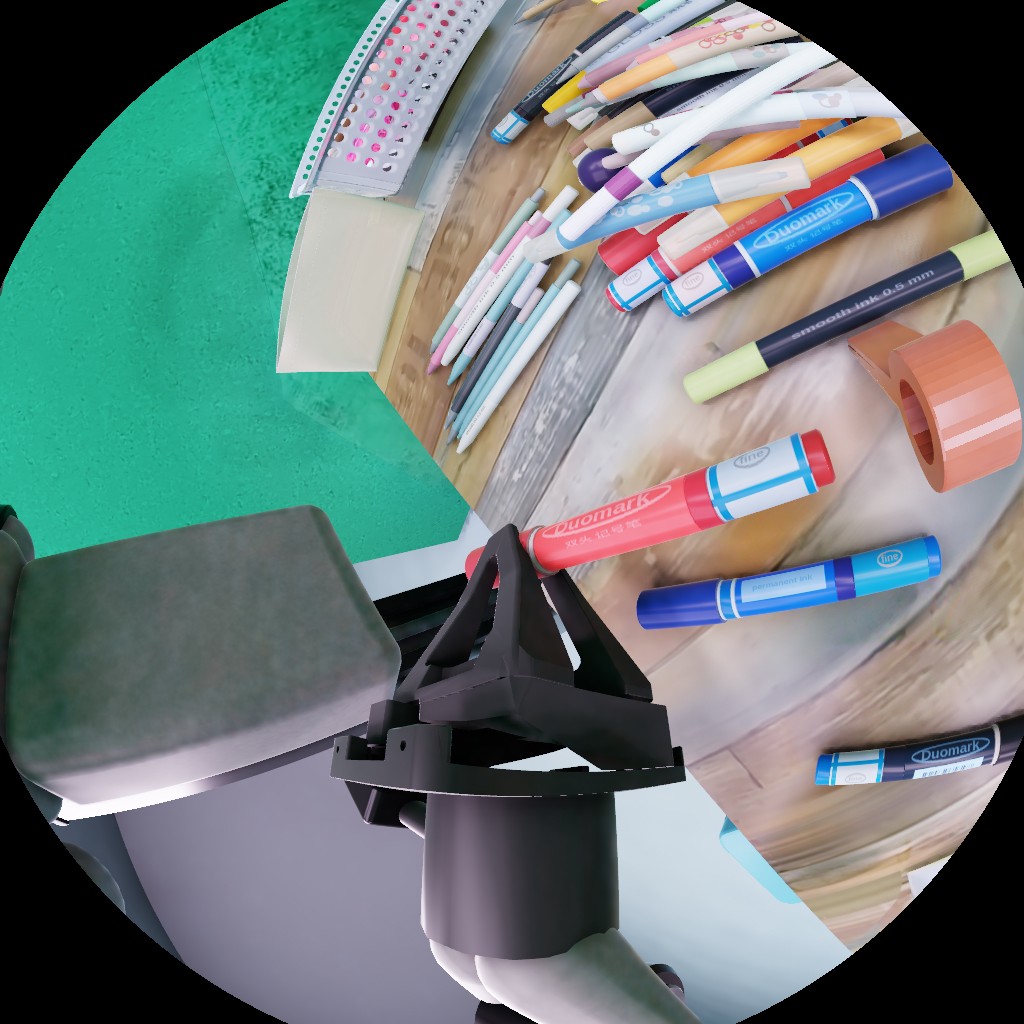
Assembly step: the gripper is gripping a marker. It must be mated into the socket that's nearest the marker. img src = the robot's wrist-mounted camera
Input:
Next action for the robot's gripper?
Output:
Move the marker 3.7 mm nearer to the camera. Then guide it straight in.
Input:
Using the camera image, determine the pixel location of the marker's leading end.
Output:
x=828, y=454
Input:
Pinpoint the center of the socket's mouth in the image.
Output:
x=916, y=421
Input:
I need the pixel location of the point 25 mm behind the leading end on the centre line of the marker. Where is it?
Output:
x=743, y=485
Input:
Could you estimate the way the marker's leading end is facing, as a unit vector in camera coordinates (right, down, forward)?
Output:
[0.62, -0.28, -0.73]
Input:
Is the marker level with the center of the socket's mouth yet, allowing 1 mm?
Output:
no
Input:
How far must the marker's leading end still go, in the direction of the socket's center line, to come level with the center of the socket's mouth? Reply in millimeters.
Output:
25.1 mm
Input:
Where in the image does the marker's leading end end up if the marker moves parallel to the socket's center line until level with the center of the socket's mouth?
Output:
x=913, y=420
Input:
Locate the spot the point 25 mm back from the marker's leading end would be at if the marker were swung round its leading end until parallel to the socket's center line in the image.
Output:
x=743, y=485
